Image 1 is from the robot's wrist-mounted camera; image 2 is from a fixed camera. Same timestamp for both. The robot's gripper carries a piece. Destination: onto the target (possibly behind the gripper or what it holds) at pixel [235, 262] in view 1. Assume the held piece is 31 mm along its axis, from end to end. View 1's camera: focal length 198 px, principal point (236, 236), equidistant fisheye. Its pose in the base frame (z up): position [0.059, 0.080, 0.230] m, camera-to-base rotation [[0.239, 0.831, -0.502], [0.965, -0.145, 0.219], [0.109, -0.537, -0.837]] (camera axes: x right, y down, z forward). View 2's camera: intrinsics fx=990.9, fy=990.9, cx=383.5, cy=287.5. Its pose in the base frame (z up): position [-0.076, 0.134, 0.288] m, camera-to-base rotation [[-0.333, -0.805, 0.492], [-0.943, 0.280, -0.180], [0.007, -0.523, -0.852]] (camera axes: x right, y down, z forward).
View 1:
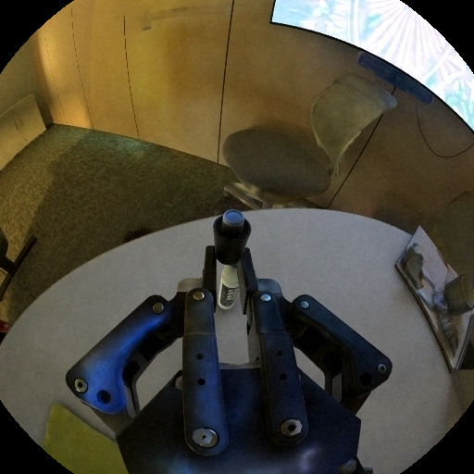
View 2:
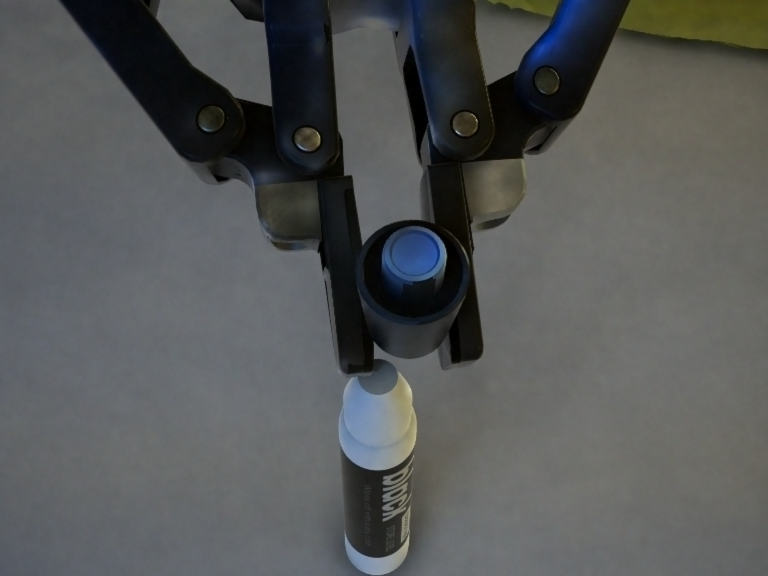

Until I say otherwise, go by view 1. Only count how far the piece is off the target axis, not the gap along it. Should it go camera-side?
No.

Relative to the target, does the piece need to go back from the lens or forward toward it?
Back from the lens, 3.7 mm.

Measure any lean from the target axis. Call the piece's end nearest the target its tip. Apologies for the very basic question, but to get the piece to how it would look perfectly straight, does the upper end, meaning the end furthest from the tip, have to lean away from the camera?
No

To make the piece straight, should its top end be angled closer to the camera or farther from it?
It should be angled closer to the camera.

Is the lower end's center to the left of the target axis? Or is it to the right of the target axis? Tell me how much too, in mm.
5.4 mm left

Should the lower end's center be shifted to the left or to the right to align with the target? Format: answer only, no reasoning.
right
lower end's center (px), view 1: (228, 254)
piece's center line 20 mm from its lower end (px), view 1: (231, 231)
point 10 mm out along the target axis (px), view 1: (237, 256)
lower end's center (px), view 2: (408, 321)
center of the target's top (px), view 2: (377, 376)
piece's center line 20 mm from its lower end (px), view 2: (412, 279)
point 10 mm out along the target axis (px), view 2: (378, 353)
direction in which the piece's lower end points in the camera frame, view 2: [-0.01, 0.38, 0.92]
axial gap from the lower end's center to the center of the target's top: 16.5 mm
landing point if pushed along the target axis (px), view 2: (405, 361)
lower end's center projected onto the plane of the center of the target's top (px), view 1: (226, 266)
